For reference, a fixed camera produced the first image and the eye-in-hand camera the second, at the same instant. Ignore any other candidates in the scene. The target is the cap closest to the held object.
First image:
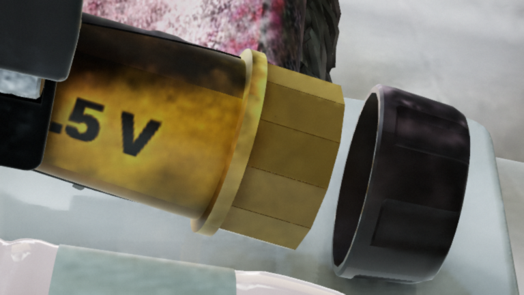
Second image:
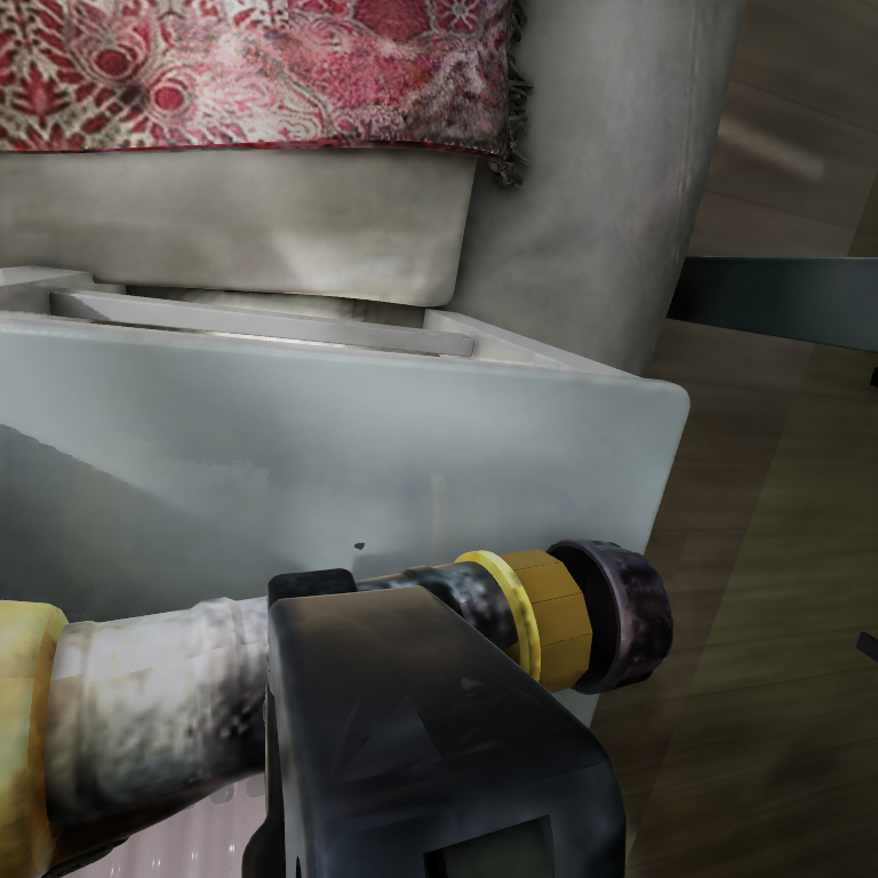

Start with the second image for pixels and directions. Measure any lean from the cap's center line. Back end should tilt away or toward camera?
away

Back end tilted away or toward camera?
toward

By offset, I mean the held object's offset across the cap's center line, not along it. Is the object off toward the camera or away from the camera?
toward the camera

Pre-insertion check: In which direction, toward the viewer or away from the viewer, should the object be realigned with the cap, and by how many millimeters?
Away from the viewer, 1 mm

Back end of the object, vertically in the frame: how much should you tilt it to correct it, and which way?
6°, up

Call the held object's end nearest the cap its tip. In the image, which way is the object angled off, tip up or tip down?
Tip up
